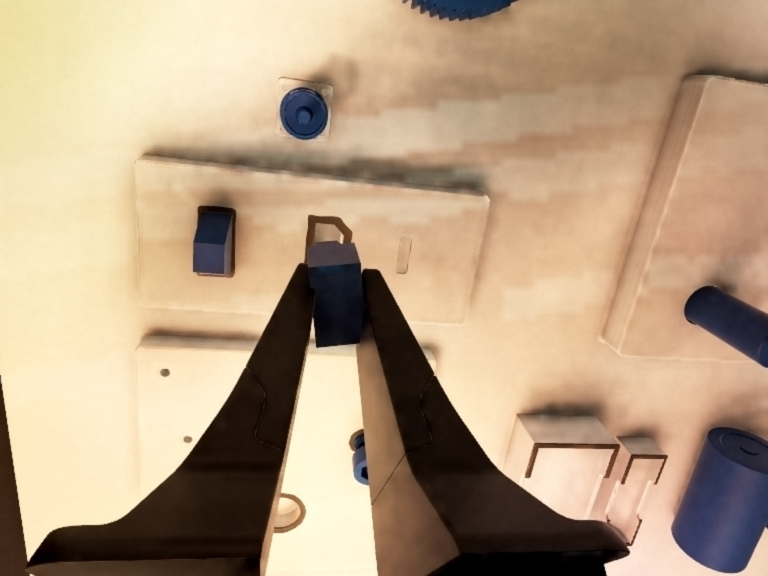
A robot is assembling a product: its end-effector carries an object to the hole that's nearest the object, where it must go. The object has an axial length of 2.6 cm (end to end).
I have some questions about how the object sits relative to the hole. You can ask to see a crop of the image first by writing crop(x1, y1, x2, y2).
crop(260, 160, 440, 340)
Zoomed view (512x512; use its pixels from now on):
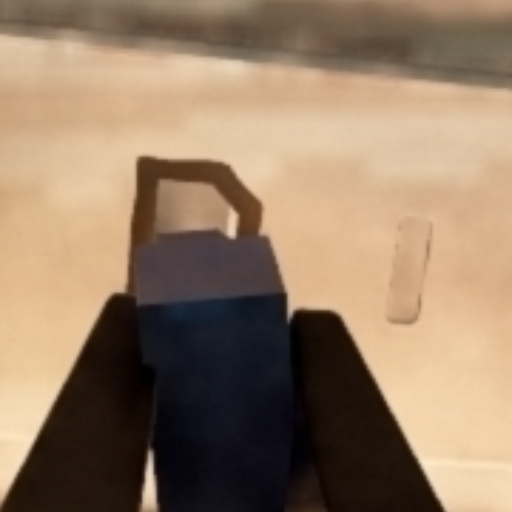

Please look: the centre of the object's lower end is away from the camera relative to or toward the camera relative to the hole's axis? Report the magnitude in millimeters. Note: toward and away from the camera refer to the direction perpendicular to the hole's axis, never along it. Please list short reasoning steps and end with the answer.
Leading end at (205, 309), hole at (193, 256)
Gap along the axis ≈ 34.4 mm
Pushed straight in, it lands at (189, 212)
Its miss has a component of 43.9 px toward the camera
Scale that way ≈ 7.94 px/mm
Offset = 43.9 / 7.94 = 5.5 mm
Answer: Toward, 5.5 mm

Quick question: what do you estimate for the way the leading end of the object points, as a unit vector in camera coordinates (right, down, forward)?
[-0.14, -0.37, 0.92]

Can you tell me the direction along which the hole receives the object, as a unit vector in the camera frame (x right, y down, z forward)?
[-0.15, -0.37, 0.92]

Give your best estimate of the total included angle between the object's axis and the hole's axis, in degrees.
0°
